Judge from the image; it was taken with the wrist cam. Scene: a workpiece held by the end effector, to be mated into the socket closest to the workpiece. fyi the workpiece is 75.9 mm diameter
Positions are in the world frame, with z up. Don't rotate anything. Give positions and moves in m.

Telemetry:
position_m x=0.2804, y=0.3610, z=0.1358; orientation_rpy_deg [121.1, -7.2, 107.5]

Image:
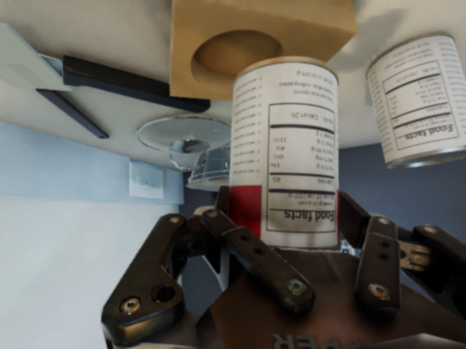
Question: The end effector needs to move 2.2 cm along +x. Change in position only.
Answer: x=0.0220, y=0.0000, z=0.0000
